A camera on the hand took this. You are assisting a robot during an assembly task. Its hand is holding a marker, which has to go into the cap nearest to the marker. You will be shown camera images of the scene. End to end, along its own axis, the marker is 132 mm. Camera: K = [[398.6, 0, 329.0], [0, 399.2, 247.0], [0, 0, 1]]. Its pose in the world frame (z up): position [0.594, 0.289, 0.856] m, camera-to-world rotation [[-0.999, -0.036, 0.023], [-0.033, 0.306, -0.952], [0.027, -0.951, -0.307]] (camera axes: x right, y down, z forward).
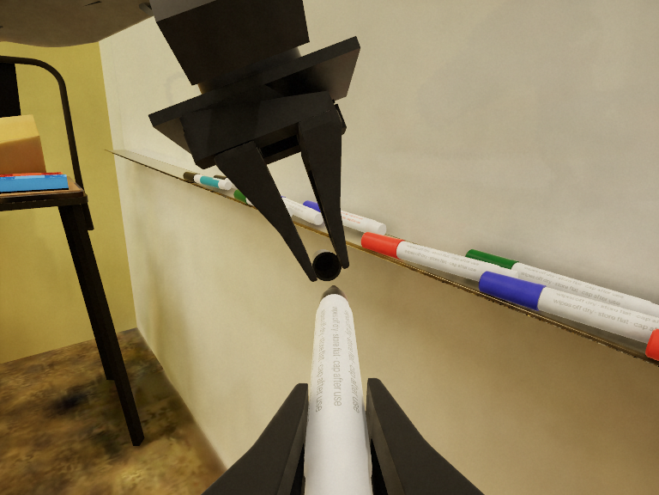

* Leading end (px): (333, 287)
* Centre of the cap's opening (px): (326, 266)
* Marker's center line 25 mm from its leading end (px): (334, 306)
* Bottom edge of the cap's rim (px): (326, 278)
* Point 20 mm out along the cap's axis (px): (329, 270)
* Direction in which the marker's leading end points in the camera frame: [0.00, -0.26, 0.97]
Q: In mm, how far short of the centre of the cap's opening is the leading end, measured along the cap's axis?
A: Can't tell exactly when looking along the axis: about 26 to 51 mm. A look from the side would settle it.
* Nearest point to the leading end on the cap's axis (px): (331, 274)
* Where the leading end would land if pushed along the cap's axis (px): (328, 278)
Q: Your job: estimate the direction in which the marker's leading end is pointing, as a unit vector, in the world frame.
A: [0.03, -1.00, -0.05]
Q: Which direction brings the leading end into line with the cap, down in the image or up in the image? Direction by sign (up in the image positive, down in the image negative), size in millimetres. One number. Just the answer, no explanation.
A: 7
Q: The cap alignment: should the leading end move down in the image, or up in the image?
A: Up
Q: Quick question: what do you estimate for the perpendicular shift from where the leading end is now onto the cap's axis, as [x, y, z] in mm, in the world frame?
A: [1.1, -1.6, 6.7]
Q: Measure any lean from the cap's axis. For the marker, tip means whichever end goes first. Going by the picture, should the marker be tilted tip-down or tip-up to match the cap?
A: tip-down
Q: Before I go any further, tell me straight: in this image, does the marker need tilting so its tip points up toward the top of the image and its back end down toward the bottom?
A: No
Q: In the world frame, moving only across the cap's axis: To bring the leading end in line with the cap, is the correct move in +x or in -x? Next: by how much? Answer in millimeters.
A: 1 mm +x
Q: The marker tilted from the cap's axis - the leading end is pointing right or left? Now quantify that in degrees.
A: 4° right
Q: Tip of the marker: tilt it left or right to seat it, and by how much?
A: Left by 4°
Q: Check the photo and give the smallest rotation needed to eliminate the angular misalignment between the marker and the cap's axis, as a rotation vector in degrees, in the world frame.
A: [11, 0, 4]
